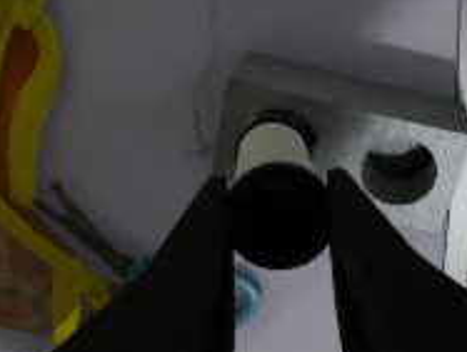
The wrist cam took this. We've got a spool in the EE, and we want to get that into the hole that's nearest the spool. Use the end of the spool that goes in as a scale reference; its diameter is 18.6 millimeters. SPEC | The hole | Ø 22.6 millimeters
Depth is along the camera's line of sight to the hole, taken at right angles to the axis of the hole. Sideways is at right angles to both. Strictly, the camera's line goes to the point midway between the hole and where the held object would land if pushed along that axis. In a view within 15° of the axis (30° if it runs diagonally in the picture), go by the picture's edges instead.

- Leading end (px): x=272, y=151
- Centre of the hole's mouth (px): x=280, y=143
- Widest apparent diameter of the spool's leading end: 75 px
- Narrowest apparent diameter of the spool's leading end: 72 px
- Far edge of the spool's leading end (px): x=257, y=184
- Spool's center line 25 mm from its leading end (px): x=271, y=176
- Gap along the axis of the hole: 28 mm
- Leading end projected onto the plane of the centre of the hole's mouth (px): x=291, y=111

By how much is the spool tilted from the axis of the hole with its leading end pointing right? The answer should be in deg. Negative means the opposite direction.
-5.0

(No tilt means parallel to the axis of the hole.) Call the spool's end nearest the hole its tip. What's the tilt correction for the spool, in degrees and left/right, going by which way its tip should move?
5.0° right

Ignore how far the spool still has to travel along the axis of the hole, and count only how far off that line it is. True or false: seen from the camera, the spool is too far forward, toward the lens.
True

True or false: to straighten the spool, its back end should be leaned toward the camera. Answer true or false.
false

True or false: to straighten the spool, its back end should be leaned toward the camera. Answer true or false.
false
